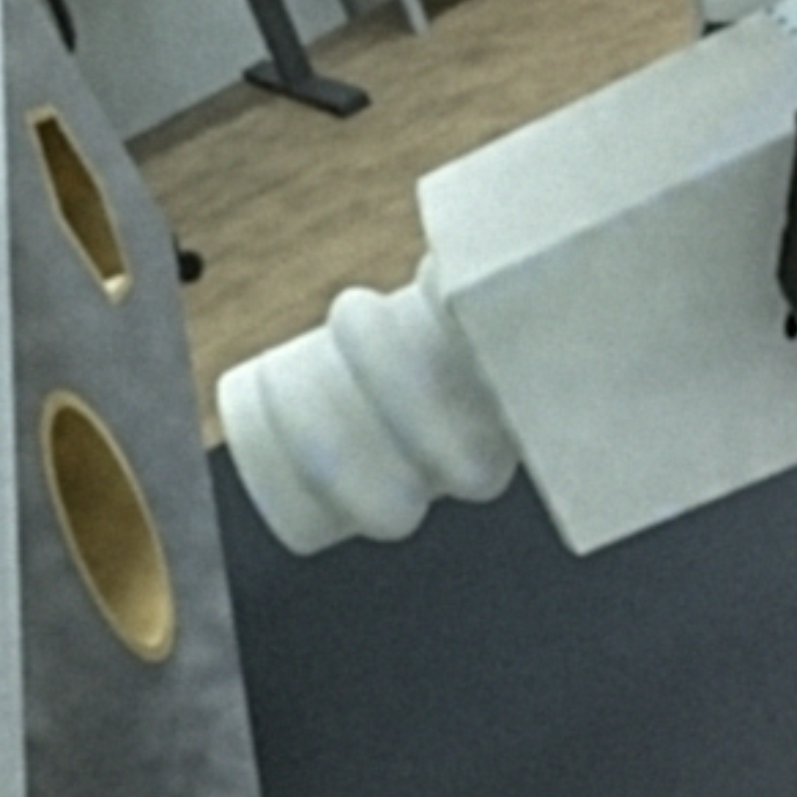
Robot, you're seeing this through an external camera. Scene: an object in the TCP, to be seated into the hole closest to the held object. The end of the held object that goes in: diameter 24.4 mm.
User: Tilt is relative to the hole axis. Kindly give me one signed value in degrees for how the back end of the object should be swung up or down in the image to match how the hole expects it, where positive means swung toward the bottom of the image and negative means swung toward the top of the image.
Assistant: +3.3°

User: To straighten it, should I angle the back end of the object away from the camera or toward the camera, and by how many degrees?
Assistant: Away from the camera, 3.7 degrees

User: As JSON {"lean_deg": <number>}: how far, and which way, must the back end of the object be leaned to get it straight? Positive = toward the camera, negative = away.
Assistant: {"lean_deg": -3.7}
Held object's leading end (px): (263, 465)
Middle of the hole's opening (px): (111, 524)
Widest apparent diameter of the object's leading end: 197 px
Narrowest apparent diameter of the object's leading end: 49 px
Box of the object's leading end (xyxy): [215, 375, 309, 556]
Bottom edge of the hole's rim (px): (157, 643)
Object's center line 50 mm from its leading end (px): (734, 250)
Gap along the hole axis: 16.9 mm
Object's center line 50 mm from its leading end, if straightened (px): (742, 280)
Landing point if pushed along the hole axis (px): (113, 523)
